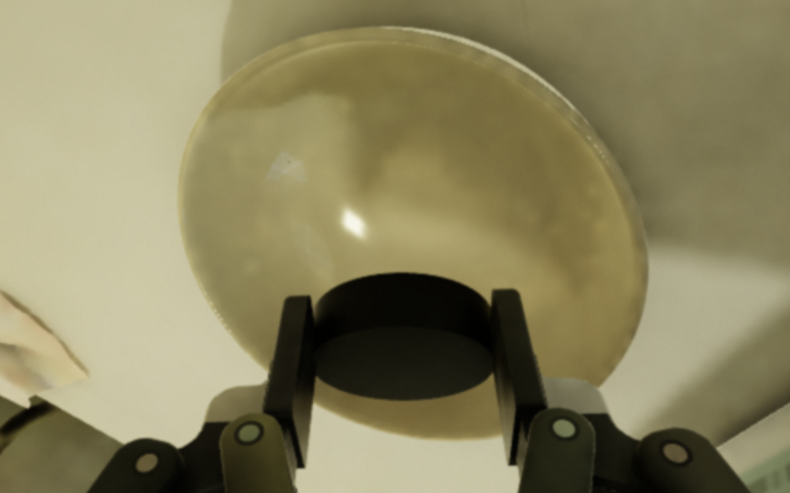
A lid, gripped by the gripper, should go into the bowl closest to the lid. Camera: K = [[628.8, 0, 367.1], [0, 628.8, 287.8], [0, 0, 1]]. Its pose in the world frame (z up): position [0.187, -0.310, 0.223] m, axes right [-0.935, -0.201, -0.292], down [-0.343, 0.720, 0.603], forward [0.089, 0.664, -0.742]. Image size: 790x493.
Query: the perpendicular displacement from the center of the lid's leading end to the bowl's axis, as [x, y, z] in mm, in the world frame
[7.3, 0.2, 0.0]
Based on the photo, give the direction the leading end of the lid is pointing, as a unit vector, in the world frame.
[0.31, -0.29, -0.91]
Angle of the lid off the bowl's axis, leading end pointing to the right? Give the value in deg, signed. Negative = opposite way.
-19.2
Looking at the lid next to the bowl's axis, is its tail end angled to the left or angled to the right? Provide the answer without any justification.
Right
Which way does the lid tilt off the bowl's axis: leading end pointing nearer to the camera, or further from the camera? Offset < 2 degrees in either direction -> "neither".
Nearer
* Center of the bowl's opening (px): (390, 280)
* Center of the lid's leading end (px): (401, 318)
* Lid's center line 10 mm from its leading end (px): (401, 351)
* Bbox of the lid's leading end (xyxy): [313, 271, 491, 356]
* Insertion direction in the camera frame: [0.29, -0.60, 0.74]
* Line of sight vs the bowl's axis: 40.5 degrees
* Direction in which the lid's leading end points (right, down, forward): [0.03, -0.86, 0.51]
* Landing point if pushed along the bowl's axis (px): (413, 288)
